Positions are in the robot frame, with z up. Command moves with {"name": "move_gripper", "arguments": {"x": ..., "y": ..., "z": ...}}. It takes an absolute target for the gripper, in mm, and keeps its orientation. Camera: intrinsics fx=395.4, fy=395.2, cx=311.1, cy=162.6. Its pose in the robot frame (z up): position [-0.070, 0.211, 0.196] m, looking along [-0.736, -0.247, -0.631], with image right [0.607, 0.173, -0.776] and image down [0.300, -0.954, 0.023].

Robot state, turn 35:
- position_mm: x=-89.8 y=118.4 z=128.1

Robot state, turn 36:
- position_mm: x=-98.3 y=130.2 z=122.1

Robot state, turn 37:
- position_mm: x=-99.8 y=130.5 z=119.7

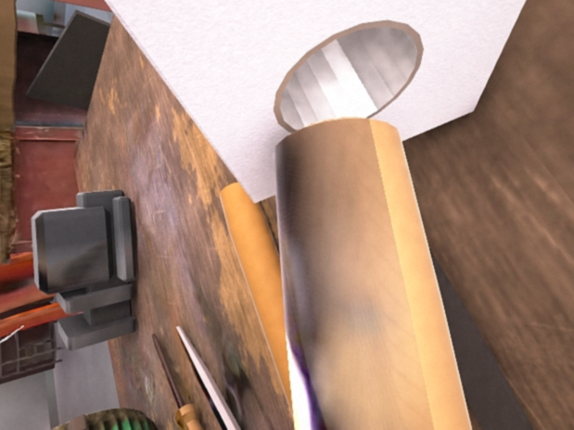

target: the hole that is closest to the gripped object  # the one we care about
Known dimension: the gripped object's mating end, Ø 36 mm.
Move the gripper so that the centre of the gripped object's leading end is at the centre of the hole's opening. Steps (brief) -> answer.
Now at x=-99.8 y=130.5 z=119.7
Move by x=-2.1 y=14.5 z=-3.8
x: -99.8 - 2.1 = -101.9
y: 130.5 + 14.5 = 145.0
z: 119.7 - 3.8 = 115.9
Answer: {"name": "move_gripper", "arguments": {"x": -101.9, "y": 145.0, "z": 115.9}}

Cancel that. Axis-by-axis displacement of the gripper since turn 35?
x=-10.0 y=12.1 z=-8.4

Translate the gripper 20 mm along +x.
{"name": "move_gripper", "arguments": {"x": -79.8, "y": 130.5, "z": 119.7}}
